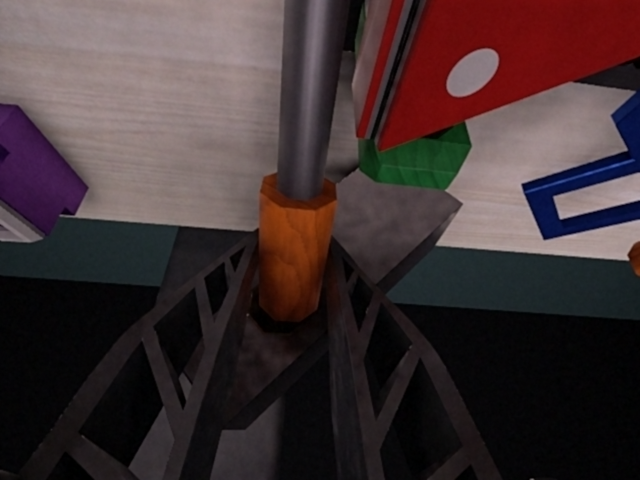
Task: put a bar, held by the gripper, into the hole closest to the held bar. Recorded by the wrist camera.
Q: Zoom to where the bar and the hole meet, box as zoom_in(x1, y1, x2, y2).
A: zoom_in(140, 120, 400, 380)
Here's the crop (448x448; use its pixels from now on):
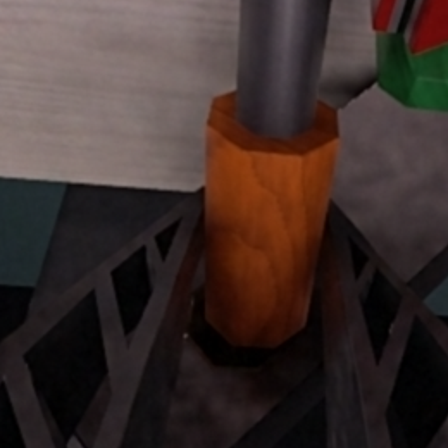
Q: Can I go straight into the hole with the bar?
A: No. Swing the bar's back end 10° left and 18° closer to the camera, pivoting on its leading end. Move the bar 3.0 mm left. Then slide it straight in.
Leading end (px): [256, 307]
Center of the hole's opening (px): [241, 316]
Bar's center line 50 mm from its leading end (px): [282, 34]
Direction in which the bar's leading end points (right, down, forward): [-0.12, 0.76, 0.64]
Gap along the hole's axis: 4.0 mm
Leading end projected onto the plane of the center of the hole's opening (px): [257, 315]
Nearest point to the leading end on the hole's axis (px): [239, 309]
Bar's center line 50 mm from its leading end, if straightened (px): [229, 129]
